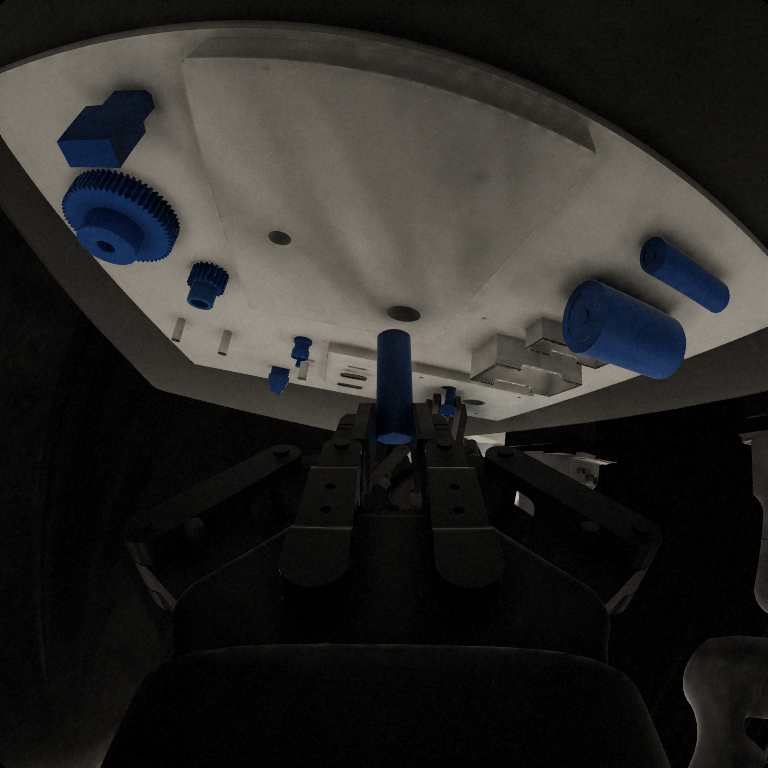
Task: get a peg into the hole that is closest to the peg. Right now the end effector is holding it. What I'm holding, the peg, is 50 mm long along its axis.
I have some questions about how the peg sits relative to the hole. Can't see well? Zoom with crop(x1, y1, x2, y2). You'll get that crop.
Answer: crop(300, 230, 510, 440)
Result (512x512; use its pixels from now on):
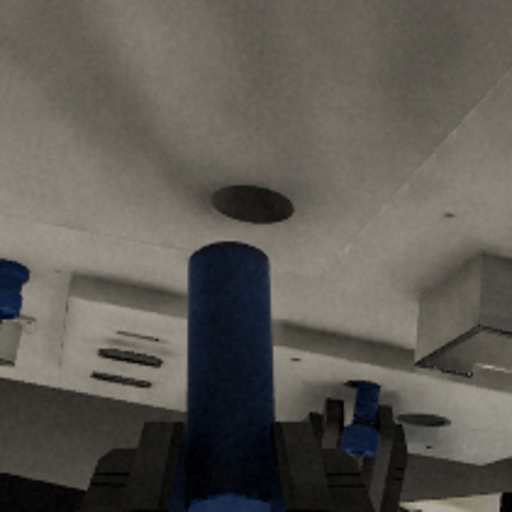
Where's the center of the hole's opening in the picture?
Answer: (252, 205)
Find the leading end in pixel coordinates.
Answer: (228, 262)
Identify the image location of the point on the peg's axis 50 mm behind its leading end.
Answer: (230, 509)
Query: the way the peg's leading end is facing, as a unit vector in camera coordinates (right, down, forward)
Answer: [0.01, -0.91, 0.42]
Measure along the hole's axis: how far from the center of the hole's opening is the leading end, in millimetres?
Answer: 12.8 mm
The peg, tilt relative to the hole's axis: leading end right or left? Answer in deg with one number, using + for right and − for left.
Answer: -8
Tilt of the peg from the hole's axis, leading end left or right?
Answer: Left
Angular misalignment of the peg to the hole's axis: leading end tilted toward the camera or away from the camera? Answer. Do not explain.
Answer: Away
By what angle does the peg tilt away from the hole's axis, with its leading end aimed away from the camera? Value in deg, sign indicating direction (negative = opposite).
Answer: +10
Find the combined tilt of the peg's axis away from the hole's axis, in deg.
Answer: 13°
